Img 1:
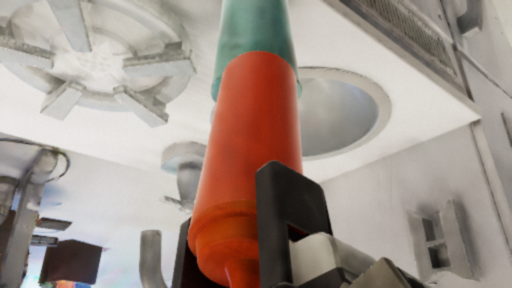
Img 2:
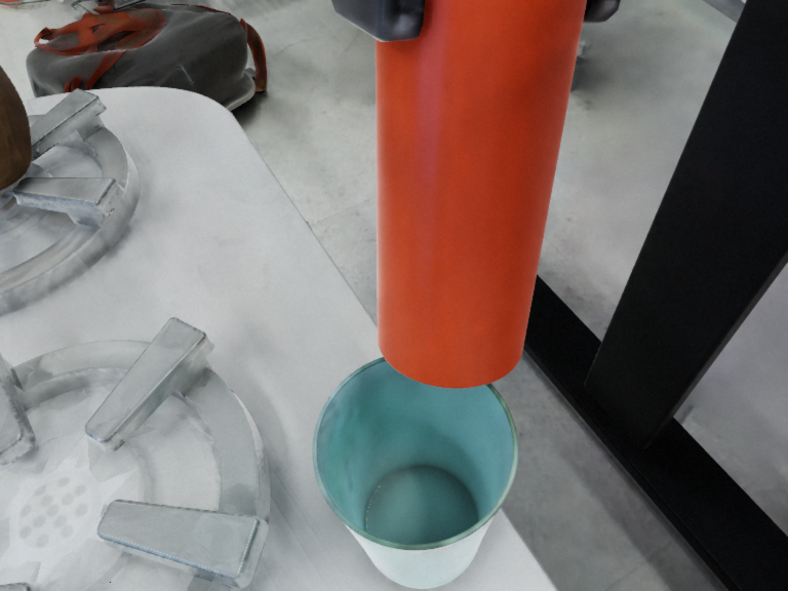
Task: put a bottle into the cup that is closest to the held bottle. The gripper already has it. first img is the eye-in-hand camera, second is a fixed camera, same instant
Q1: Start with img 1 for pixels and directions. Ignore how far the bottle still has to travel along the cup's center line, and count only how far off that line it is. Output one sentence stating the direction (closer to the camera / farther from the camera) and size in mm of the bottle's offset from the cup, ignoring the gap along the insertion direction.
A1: The bottle is 22 mm closer to the camera.
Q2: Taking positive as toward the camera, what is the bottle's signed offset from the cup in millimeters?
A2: +22 mm
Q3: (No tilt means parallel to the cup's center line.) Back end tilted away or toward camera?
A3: toward
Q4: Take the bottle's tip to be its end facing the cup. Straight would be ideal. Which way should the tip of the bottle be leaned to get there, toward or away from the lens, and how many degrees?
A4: Toward the lens, 20°
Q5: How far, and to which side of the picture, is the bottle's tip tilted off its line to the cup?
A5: 3° to the right
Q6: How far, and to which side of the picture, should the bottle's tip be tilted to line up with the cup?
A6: 3° to the left
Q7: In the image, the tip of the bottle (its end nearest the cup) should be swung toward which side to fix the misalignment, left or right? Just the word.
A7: left
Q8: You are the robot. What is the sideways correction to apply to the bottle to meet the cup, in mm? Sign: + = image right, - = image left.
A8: -1 mm
